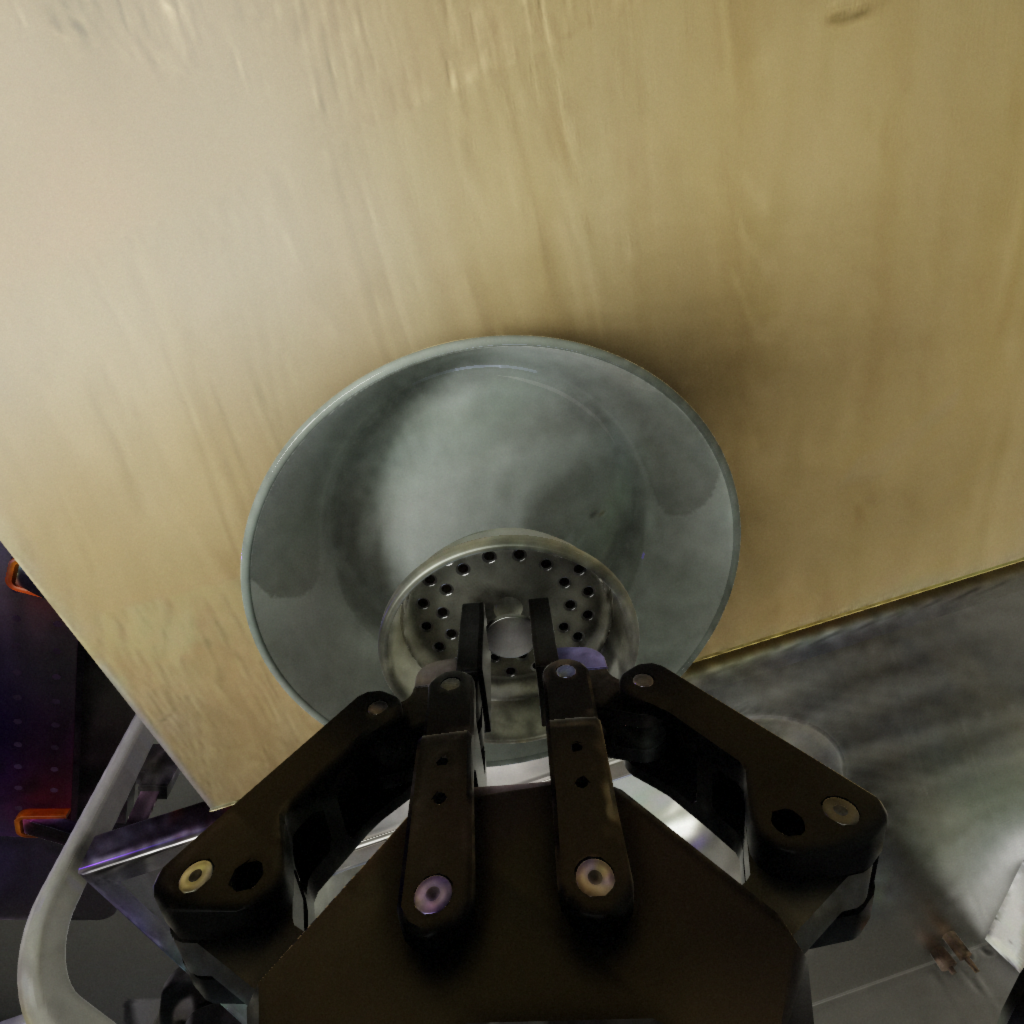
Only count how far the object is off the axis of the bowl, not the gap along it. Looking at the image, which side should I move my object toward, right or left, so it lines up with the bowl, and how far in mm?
Right, 2.2 mm
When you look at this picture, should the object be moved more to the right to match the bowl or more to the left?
right
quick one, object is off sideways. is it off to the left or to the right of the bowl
to the left
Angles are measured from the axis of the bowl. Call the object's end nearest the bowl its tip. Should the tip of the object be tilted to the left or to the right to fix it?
The tip should be tilted to the left.
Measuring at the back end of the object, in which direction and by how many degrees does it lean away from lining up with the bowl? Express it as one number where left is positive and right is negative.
+7°
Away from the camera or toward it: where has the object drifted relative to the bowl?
Away from it
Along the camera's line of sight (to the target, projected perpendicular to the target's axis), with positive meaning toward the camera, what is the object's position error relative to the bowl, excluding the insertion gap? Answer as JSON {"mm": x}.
{"mm": -0.8}
